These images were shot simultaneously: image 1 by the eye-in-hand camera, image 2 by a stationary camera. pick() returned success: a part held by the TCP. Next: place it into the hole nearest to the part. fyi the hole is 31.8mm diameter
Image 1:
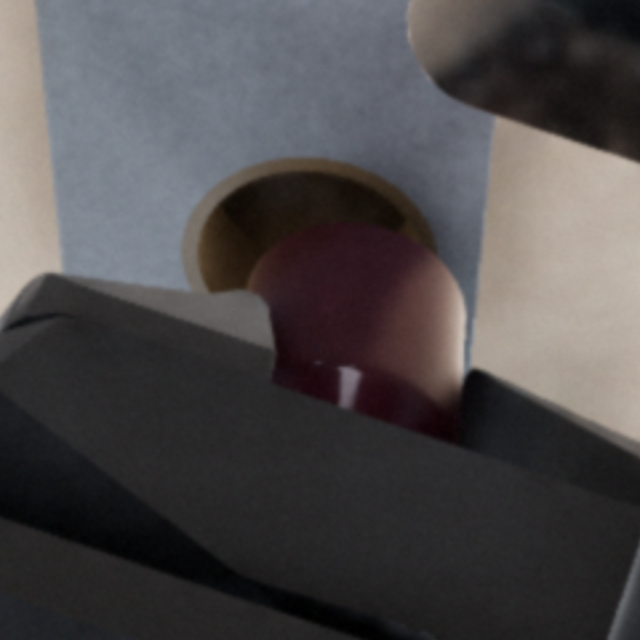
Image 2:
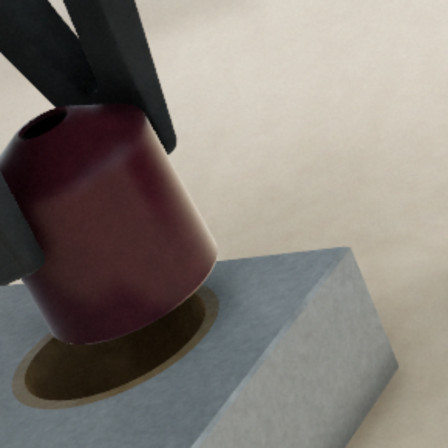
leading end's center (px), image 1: [354, 309]
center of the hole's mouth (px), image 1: [308, 261]
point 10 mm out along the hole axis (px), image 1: [304, 310]
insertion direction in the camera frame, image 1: [0.10, -0.50, 0.86]
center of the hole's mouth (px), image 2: [114, 343]
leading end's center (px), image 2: [133, 288]
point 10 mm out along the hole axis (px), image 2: [89, 291]
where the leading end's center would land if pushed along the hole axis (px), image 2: [148, 318]
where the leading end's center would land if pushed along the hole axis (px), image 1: [355, 279]
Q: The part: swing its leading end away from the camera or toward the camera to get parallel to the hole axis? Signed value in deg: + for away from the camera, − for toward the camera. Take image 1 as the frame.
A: -1.5
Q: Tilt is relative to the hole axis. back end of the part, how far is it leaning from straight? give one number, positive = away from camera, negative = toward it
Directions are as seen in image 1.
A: -1.5°
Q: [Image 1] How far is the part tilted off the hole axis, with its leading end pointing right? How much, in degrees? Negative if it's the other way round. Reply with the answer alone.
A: 3.7
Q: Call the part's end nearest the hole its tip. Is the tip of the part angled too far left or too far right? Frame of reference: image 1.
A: Too far right
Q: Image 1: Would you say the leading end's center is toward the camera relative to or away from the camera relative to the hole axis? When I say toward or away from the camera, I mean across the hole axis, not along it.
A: away
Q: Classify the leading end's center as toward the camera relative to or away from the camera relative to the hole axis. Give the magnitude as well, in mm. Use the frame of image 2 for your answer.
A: away, 3.0 mm
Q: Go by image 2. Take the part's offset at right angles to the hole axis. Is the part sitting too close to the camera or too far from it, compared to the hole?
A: Too far
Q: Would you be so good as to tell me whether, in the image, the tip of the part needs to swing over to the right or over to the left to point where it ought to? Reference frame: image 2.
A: It needs to swing 3.7° over to the left.
